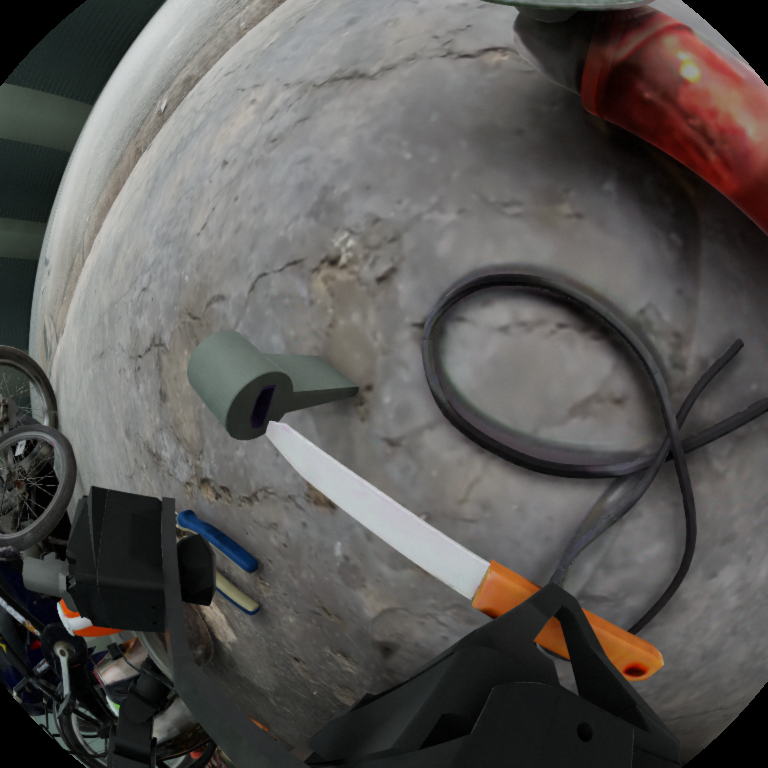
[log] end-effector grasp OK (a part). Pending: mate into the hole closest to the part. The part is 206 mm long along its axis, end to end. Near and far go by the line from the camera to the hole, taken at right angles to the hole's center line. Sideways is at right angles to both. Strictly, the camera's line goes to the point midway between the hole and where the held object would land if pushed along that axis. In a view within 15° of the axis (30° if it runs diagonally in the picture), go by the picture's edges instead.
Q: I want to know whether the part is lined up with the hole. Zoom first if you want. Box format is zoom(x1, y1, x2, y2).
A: zoom(190, 380, 360, 550)
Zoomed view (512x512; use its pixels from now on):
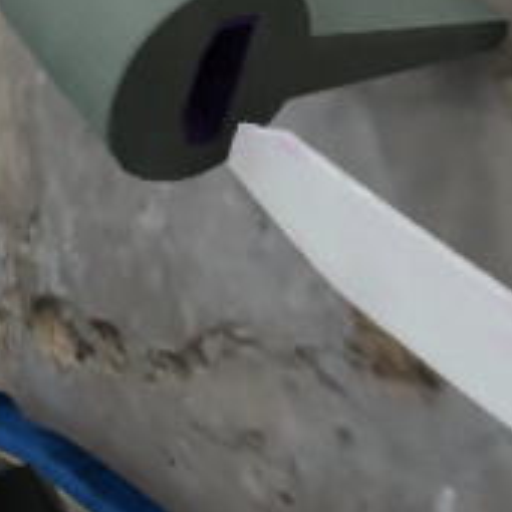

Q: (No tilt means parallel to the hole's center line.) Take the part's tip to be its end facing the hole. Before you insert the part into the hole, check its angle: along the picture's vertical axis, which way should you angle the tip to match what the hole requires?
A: Up

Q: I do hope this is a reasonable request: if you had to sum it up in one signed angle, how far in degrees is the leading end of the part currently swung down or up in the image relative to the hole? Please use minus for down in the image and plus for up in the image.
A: -4.3°
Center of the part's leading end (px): (234, 141)
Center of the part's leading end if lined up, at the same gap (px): (251, 120)
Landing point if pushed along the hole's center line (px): (198, 104)
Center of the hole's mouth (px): (215, 83)
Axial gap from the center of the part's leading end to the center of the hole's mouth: 8.7 mm

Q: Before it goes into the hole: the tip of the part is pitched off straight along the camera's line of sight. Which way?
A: Toward the lens

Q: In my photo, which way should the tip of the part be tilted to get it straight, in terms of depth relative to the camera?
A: Away from the camera

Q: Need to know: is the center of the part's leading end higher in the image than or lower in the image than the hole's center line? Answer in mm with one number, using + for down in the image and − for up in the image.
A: 3.8
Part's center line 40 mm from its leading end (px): (458, 324)
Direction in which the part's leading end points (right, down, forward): [-0.81, -0.52, 0.29]
